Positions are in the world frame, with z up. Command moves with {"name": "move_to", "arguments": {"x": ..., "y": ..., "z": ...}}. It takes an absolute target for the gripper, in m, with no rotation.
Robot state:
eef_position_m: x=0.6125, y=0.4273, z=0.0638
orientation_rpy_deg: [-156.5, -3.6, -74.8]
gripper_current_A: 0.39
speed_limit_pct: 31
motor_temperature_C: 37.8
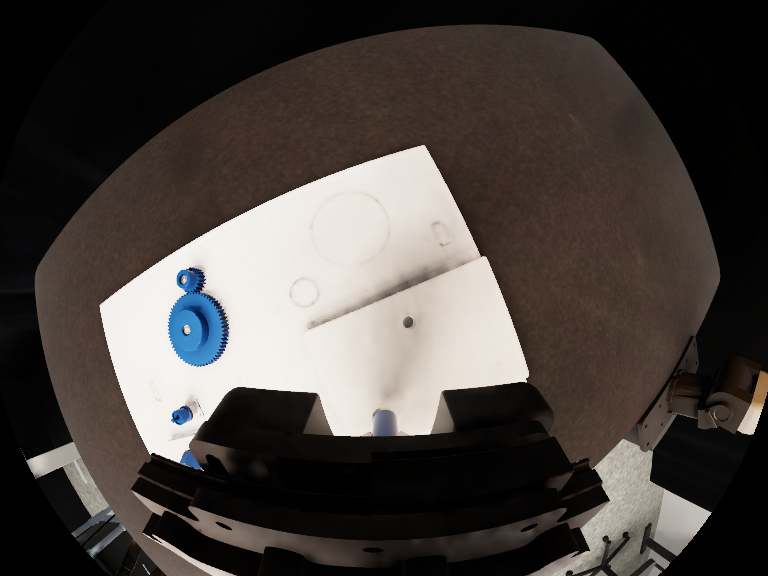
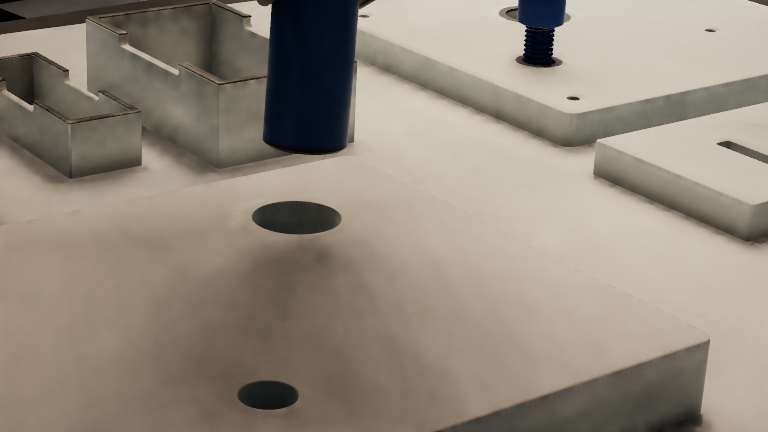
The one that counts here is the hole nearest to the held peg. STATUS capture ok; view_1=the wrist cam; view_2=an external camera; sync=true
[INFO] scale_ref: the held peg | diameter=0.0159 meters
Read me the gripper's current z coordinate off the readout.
0.0638 m
